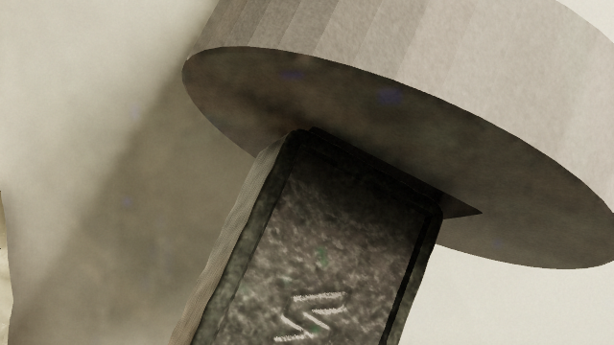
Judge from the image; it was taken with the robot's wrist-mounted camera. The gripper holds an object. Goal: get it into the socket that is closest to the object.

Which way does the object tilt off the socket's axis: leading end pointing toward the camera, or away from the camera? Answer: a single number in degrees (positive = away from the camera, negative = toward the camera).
2
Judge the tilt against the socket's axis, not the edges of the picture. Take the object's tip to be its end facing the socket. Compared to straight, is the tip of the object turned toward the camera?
No
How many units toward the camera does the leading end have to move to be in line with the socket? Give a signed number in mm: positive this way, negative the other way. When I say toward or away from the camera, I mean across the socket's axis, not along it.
-0.3
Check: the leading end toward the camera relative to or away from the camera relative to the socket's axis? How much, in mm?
toward, 0.3 mm
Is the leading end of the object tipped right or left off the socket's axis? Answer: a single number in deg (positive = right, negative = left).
-1
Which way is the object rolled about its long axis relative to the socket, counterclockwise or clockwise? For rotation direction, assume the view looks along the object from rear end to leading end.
clockwise
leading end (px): (350, 172)
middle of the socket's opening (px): (379, 179)
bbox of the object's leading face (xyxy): [266, 122, 445, 211]
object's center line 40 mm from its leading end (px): (294, 305)
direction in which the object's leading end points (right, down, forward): [0.39, -0.88, 0.27]
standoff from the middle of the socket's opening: 1.8 mm
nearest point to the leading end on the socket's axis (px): (377, 184)
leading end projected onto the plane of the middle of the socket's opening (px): (353, 167)
